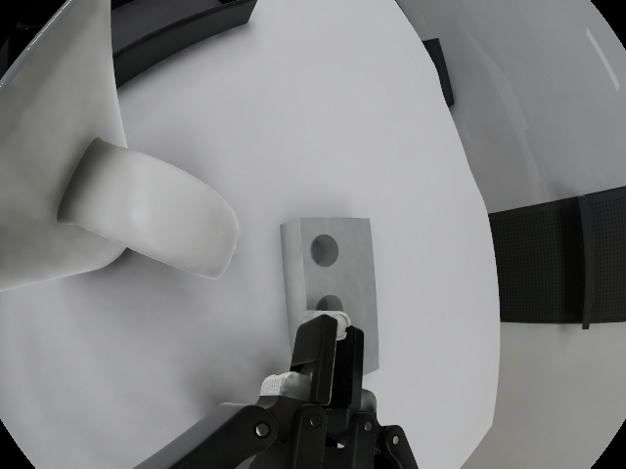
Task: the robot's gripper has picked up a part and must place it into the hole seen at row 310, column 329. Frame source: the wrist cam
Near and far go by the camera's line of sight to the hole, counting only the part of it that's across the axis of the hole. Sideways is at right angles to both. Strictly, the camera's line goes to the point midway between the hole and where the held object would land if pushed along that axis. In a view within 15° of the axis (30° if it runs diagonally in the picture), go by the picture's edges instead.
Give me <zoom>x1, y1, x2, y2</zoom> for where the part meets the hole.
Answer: <zoom>270, 280, 400, 410</zoom>
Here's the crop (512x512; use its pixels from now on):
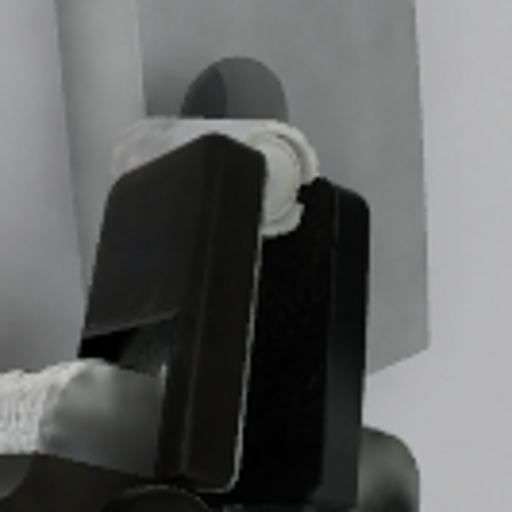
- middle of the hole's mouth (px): (235, 119)
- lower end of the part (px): (154, 168)
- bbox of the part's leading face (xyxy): [107, 117, 199, 219]
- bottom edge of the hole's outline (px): (215, 180)
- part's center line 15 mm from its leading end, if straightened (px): (212, 190)
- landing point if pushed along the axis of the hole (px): (150, 166)
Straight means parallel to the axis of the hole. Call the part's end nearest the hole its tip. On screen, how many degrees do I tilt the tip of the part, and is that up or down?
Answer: 8°, up
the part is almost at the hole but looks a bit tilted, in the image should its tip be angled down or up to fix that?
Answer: its tip should be angled up.
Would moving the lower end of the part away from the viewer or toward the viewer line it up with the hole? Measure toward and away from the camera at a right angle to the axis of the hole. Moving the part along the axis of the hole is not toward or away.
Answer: away
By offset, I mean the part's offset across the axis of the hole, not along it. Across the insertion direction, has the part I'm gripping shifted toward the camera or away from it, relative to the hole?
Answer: It has shifted toward the camera.
